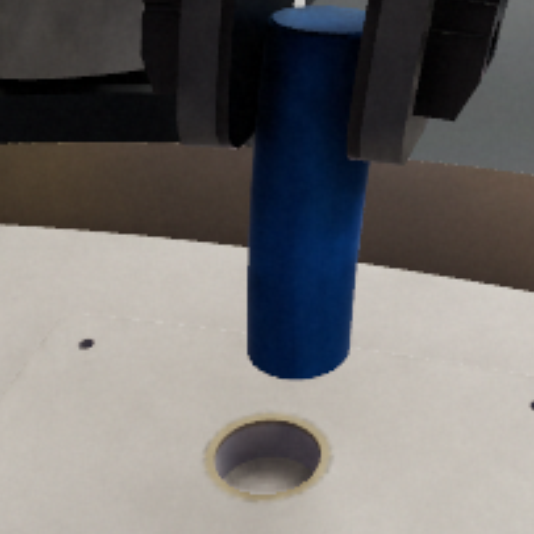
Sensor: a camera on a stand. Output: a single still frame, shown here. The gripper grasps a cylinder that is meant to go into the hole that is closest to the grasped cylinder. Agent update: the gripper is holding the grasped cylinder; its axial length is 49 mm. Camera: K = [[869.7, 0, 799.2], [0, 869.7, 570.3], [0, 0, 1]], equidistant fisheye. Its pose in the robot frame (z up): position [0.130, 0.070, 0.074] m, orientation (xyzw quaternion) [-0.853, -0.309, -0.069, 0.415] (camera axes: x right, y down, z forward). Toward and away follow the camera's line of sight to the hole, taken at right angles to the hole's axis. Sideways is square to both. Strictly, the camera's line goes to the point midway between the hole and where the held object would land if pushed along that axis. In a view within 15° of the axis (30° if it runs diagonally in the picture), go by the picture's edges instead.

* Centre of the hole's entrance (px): (267, 454)
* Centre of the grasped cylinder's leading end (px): (298, 351)
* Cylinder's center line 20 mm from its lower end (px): (304, 228)
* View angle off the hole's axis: 49°
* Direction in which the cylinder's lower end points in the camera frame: [-0.36, 0.67, 0.65]
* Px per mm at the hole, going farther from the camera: 4.1

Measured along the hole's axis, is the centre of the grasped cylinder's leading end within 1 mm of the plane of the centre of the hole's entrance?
No
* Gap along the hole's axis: 20.2 mm
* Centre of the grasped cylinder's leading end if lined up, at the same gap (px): (266, 349)
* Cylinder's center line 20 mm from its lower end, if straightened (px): (306, 228)

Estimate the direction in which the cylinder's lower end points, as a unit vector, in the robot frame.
[0.01, 0.01, -1.00]

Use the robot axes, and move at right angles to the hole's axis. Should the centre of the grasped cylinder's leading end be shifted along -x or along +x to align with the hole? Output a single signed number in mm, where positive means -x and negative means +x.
3.2

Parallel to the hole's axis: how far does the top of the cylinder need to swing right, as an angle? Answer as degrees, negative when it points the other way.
1

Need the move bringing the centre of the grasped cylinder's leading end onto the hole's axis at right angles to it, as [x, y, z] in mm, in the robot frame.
[-3.2, -3.8, 0.0]

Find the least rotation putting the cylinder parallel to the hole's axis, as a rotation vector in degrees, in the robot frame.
[0, 1, 0]

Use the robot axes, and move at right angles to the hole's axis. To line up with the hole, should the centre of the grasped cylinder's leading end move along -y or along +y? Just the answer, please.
-y

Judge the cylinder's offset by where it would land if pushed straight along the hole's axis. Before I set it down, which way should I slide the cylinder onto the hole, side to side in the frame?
Left

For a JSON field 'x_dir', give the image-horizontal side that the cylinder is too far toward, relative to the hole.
right
